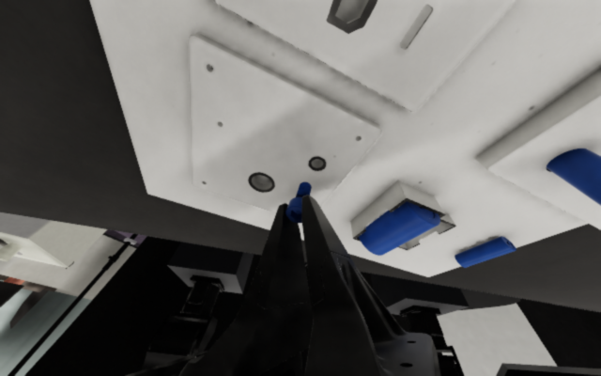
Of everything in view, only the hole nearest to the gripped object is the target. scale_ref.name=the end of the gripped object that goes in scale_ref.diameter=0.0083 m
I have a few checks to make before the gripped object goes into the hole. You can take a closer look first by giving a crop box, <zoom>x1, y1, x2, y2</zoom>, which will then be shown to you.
<zoom>250, 120, 360, 230</zoom>
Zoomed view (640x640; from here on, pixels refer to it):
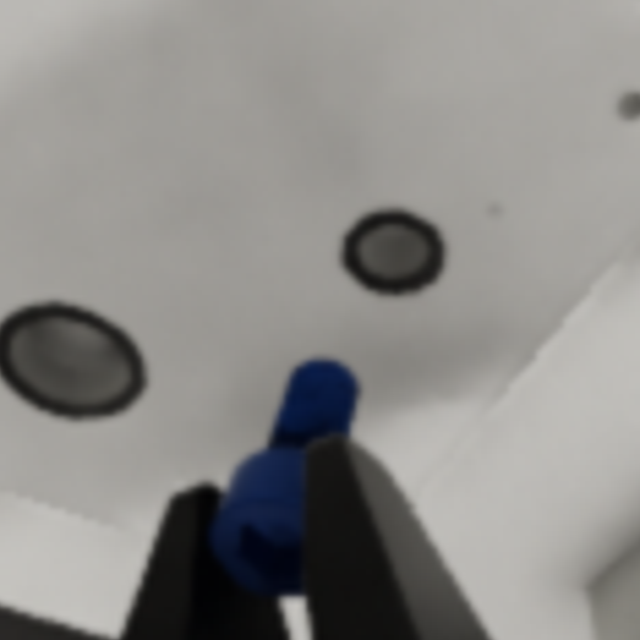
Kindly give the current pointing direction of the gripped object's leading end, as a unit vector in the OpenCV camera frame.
[0.18, -0.55, 0.82]
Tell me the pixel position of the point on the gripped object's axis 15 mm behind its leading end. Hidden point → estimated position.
(301, 462)
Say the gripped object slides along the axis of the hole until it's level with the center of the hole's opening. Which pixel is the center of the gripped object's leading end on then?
(332, 297)
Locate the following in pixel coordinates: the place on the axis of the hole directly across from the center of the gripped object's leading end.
(390, 342)
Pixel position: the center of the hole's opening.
(393, 254)
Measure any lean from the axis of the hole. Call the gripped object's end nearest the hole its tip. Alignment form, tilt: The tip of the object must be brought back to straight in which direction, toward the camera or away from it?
The tip must be brought back 10° toward the camera.
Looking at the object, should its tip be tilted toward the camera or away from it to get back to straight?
toward
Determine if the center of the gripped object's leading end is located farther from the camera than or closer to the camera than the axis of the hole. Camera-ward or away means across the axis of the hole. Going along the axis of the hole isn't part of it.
Farther
